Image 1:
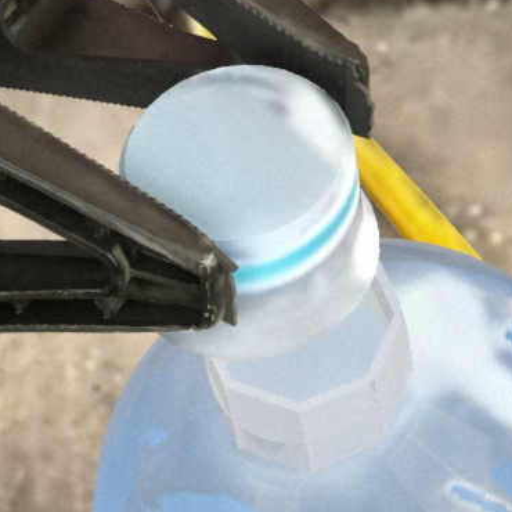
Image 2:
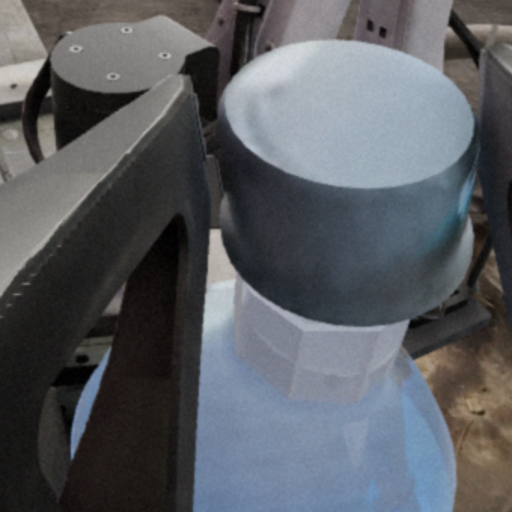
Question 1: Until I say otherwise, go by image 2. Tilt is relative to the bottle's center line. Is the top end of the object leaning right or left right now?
Left
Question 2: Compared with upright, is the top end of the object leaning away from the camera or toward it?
toward
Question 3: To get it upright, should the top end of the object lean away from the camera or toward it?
away
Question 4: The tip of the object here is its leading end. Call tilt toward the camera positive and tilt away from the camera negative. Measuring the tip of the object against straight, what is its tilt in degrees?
-6°
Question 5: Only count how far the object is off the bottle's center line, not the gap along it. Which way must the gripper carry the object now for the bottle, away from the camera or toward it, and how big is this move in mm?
Away from the camera, 6.0 mm.
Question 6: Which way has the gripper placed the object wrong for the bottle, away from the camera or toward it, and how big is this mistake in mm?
Toward the camera, 6.0 mm.
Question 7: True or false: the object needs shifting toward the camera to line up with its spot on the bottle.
False
